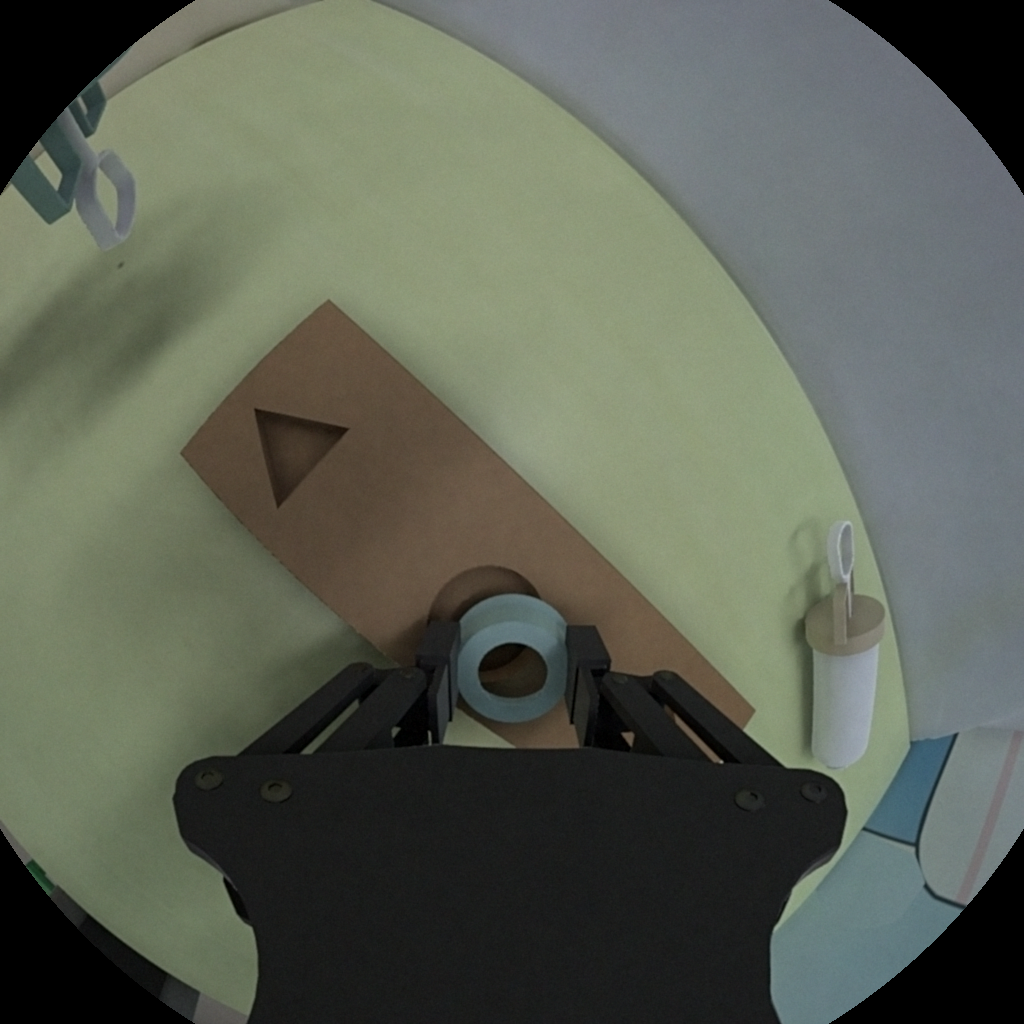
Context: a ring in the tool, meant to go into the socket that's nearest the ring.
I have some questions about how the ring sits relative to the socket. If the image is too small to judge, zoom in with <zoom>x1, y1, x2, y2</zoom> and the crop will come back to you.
<zoom>400, 540, 650, 790</zoom>
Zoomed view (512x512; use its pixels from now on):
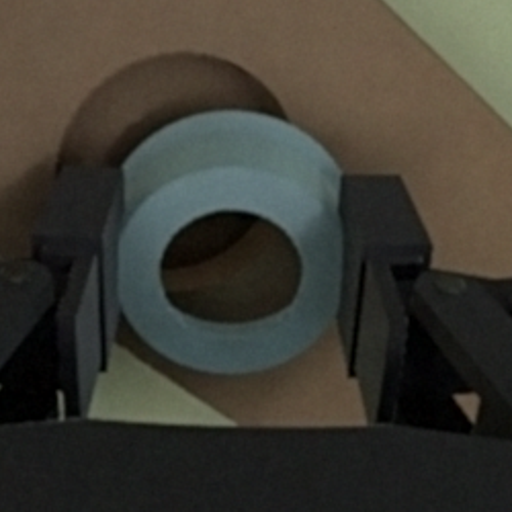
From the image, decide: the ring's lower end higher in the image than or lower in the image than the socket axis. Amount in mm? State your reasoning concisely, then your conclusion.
Leading end at [230, 231], socket at [180, 175]
Gap along the axis ≈ 6.4 mm
Pushed straight in, it lands at [218, 218]
Its miss has a component of 45.8 px down in the image
Scale that way ≈ 6.46 px/mm
Offset = 45.8 / 6.46 = 7.1 mm
Final answer: Lower, 7.1 mm
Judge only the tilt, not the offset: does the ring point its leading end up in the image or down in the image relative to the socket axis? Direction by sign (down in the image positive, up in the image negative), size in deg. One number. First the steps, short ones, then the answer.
Leading end at [230, 231]
10 mm back along its center line: [230, 258]
If it were straight, that would be at [250, 252]
The difference has a component of 5.4 px down in the image
At about 7.08 px/mm, that's 5.4 / 7.08 = 0.8 mm
Its tail end leans asin(0.8 / 10) = 5° that way, so its leading end points up in the image
Final answer: -5
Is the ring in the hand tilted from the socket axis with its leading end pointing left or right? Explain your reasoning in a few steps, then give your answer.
Leading end at [230, 231]
10 mm back along its center line: [230, 258]
If it were straight, that would be at [250, 252]
The difference has a component of 19.1 px left
At about 7.39 px/mm, that's 19.1 / 7.39 = 2.6 mm
Its tail end leans asin(2.6 / 10) = 15° that way, so its leading end points right
Final answer: Right
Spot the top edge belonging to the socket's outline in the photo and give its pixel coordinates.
[180, 51]
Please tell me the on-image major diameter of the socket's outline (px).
247 px
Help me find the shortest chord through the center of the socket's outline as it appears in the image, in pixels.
235 px
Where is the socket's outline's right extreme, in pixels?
[299, 167]
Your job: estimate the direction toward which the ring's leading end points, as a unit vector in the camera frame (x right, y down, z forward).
[-0.01, -0.04, 1.00]
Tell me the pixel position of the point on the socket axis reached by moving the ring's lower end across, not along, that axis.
[190, 185]
